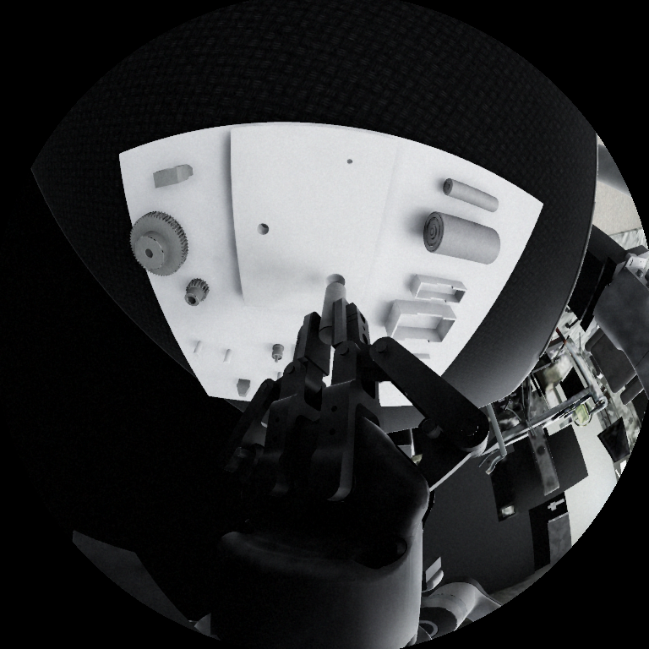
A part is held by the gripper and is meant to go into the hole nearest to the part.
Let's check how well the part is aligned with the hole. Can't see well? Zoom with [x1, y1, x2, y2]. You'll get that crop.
[290, 260, 390, 360]
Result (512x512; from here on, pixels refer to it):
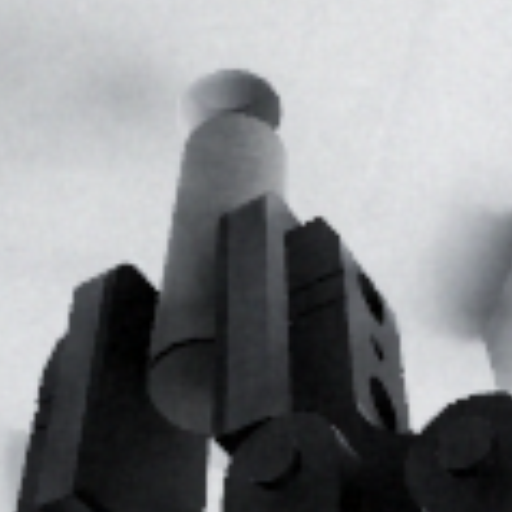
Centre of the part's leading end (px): [235, 157]
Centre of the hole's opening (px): [229, 114]
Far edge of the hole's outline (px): [233, 156]
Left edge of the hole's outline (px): [177, 118]
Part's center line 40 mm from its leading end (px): [216, 338]
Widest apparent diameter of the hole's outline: 104 px
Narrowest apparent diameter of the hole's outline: 86 px
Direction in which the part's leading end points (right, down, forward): [0.10, -0.66, 0.75]
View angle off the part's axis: 33.0°
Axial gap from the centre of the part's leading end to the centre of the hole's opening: 17 mm
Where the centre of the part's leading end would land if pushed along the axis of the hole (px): [229, 95]
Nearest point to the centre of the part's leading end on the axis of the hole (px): [234, 177]
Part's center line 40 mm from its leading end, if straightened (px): [251, 354]

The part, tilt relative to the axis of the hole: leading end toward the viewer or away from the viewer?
Away

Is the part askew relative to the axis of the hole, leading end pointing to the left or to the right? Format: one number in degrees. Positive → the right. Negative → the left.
5.8

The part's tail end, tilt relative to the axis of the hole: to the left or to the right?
Left

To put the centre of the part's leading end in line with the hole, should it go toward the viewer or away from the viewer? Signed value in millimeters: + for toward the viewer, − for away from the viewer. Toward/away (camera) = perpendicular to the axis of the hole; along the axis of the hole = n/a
-4
